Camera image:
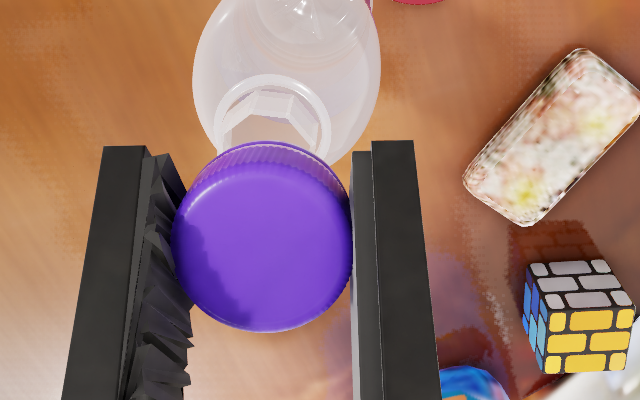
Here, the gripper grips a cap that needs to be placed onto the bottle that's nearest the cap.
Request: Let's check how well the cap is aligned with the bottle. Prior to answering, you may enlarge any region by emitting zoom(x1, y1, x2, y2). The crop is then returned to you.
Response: zoom(70, 0, 450, 380)
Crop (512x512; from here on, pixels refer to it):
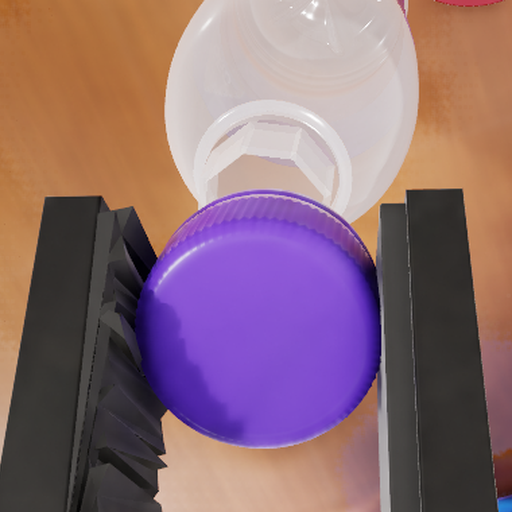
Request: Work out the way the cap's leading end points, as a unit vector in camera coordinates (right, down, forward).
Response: [-0.01, -0.33, 0.95]
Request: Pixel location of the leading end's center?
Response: (268, 293)
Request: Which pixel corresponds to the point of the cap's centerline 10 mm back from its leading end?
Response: (263, 322)
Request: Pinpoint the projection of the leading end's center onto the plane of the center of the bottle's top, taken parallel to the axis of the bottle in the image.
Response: (291, 189)
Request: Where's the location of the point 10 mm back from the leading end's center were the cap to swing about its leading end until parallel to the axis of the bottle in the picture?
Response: (260, 333)
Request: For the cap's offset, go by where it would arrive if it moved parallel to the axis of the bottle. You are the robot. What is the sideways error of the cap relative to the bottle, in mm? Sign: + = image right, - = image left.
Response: +4 mm
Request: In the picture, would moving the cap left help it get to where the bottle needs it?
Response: Yes
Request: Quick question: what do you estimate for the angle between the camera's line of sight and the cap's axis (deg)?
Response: 21
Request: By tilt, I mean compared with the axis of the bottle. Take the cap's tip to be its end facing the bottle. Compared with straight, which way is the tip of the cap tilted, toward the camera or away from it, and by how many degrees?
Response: Away from the camera, 10°
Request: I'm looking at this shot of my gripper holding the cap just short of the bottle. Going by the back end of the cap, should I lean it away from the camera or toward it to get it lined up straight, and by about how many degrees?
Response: Away from the camera, 10°
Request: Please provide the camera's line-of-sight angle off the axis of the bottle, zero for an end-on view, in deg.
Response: 25
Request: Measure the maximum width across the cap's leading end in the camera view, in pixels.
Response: 220
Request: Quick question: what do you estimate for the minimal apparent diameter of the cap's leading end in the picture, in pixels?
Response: 204
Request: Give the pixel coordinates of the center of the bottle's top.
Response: (263, 210)
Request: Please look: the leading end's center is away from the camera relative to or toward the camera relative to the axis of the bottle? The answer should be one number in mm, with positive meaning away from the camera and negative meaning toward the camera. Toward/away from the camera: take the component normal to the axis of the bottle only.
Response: -5
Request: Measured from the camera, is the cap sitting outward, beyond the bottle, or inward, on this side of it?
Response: Inward
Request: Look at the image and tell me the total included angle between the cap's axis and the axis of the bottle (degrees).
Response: 10
